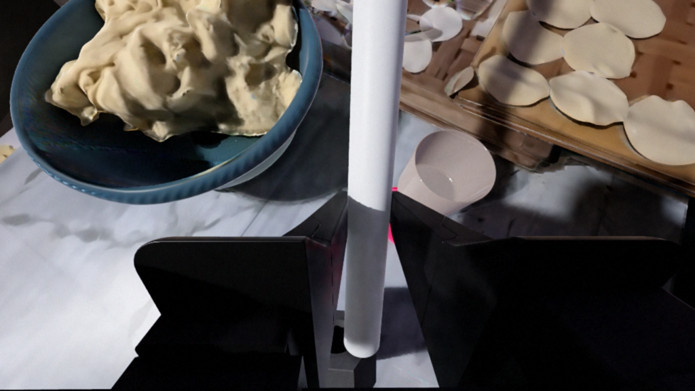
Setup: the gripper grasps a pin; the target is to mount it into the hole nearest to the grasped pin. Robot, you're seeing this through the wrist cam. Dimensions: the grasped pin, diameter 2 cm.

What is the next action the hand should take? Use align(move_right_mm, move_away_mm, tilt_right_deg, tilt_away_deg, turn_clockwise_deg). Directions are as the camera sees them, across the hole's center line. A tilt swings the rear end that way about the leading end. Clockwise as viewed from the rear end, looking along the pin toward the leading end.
align(-14.0, 6.1, -3, 0, 0)
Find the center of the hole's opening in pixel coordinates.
(337, 335)
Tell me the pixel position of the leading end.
(361, 341)
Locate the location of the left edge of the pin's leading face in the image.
(343, 341)
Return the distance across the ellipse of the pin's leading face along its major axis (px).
36
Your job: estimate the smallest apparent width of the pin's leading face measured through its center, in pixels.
31
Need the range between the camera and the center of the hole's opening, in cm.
15.7 cm
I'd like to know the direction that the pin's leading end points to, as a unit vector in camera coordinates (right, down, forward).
[-0.03, 0.96, 0.27]
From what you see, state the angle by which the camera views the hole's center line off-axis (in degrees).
43
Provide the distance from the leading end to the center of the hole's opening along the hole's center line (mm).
2
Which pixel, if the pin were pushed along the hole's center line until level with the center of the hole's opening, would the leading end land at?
(361, 343)
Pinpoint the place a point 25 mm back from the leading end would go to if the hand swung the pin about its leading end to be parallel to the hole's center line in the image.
(360, 303)
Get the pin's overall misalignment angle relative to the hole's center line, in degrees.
3
